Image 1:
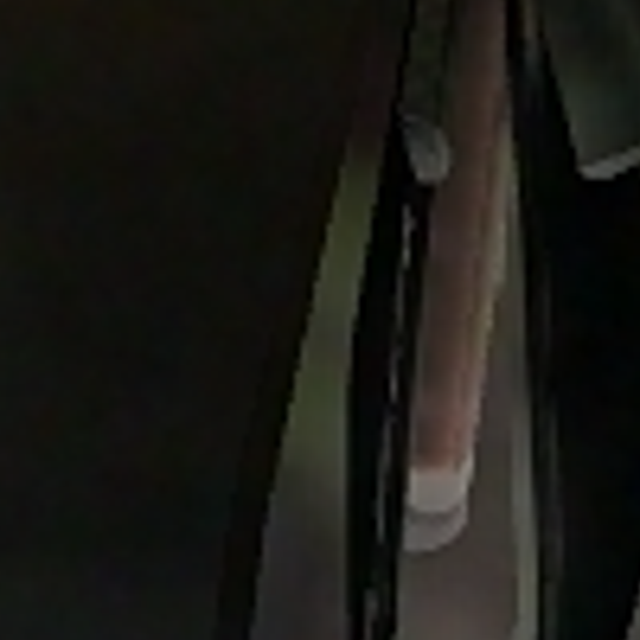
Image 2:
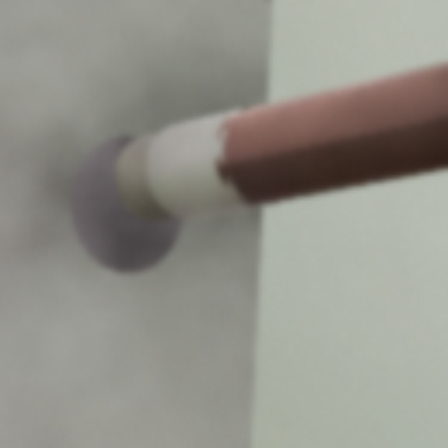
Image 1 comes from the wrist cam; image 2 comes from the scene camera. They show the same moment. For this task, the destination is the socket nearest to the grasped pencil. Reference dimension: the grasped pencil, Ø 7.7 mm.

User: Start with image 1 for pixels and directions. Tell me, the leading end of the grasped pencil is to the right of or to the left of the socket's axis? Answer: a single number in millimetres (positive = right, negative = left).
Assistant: 1.6
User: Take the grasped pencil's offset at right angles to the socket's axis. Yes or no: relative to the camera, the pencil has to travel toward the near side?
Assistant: No
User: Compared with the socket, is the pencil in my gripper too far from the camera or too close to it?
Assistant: It's too close to the camera.
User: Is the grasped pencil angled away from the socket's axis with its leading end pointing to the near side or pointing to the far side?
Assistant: far side
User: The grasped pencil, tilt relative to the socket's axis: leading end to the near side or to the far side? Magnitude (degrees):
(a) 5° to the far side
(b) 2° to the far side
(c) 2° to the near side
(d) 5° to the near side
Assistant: a
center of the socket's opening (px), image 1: (414, 505)
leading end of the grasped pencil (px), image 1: (430, 501)
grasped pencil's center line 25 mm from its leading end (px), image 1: (439, 396)
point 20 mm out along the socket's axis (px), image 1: (422, 411)
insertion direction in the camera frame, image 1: [-0.09, 0.68, 0.73]
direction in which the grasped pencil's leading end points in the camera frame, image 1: [-0.08, 0.62, 0.78]
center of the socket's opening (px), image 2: (128, 204)
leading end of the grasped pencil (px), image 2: (144, 180)
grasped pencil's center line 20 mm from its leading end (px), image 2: (294, 148)
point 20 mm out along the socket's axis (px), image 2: (277, 196)
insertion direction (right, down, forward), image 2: [-0.63, 0.06, 0.78]
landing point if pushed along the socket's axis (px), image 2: (108, 183)
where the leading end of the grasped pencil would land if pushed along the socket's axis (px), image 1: (427, 523)
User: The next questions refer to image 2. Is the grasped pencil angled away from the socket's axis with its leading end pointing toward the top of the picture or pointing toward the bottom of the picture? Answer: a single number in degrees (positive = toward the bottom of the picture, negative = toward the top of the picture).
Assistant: 5
